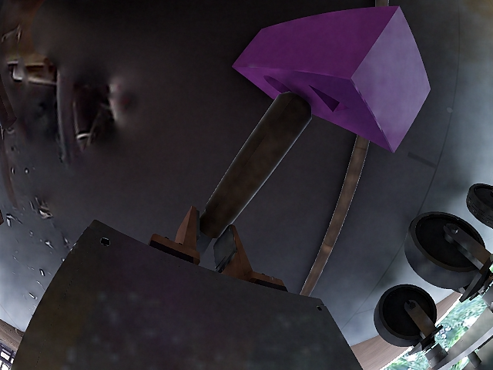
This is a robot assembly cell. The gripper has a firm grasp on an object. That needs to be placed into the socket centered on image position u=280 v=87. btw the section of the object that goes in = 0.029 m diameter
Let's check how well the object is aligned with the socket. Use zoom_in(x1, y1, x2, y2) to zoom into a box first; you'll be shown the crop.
zoom_in(210, 30, 430, 250)
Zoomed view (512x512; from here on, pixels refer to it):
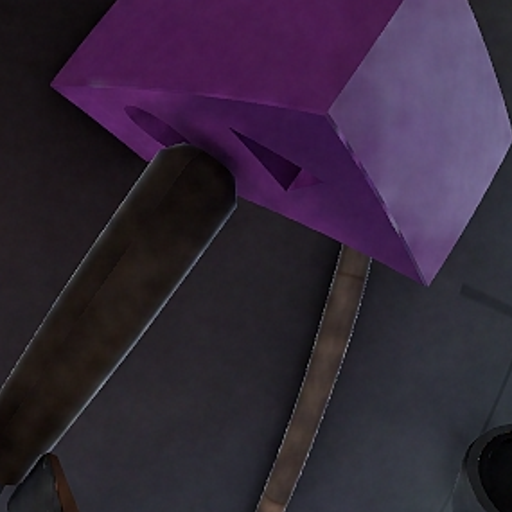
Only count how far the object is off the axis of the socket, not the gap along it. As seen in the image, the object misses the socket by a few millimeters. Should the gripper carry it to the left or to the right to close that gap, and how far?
To the left, 17.3 mm
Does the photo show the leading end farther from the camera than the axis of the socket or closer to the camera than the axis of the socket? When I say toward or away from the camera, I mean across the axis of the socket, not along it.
Closer
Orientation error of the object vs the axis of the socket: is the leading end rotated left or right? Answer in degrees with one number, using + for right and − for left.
-0.7
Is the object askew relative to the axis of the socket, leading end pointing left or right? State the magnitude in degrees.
Left, 0.7°
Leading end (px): (208, 162)
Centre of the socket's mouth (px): (162, 134)
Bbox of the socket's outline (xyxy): [124, 105, 201, 162]
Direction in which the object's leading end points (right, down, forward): [0.56, -0.79, -0.24]
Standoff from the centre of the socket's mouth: 3.7 mm
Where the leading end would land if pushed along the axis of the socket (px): (215, 153)
